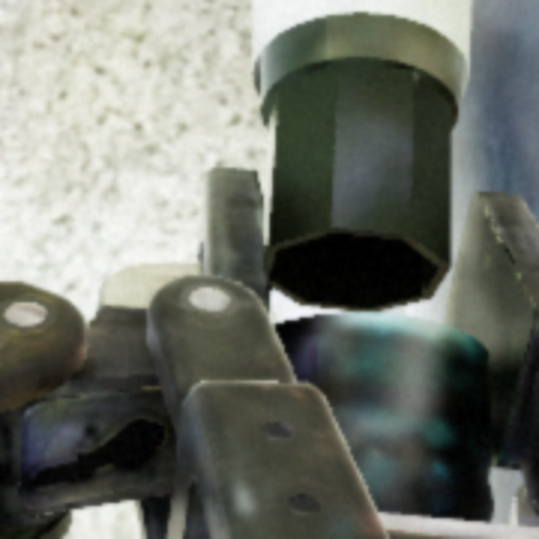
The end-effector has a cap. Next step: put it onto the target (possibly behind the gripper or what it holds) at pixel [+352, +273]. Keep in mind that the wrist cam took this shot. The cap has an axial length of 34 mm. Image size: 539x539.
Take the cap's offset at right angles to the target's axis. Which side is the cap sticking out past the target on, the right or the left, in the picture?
right

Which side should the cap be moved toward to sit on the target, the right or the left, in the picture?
left

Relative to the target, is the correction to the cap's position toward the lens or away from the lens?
Away from the lens

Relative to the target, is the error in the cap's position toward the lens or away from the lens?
Toward the lens
